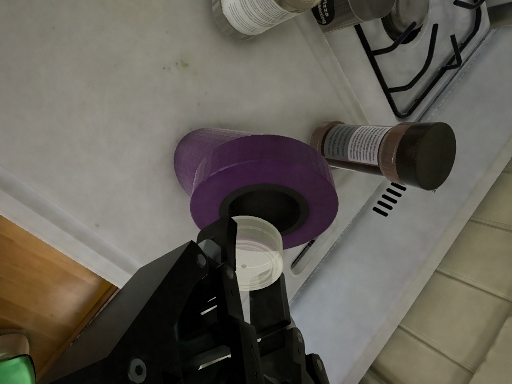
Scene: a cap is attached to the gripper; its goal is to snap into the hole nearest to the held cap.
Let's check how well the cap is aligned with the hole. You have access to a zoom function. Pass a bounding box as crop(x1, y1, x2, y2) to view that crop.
crop(140, 130, 340, 330)
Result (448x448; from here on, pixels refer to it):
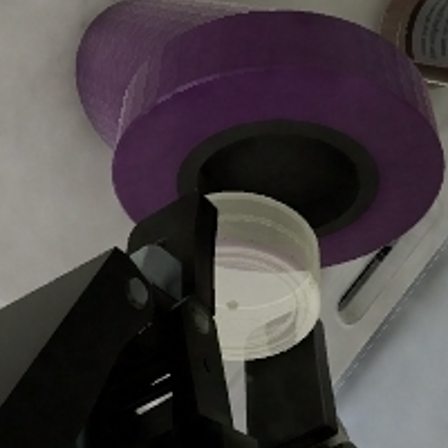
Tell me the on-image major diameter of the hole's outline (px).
165 px
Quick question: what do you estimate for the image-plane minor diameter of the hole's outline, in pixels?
101 px
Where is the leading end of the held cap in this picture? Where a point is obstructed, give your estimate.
(236, 254)
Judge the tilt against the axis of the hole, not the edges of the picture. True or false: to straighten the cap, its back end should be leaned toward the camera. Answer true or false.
false
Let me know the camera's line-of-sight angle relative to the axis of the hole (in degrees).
53°
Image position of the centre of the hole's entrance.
(277, 188)
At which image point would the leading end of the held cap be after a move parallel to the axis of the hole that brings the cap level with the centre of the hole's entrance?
(238, 186)
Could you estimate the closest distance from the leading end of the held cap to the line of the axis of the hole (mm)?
11.5 mm
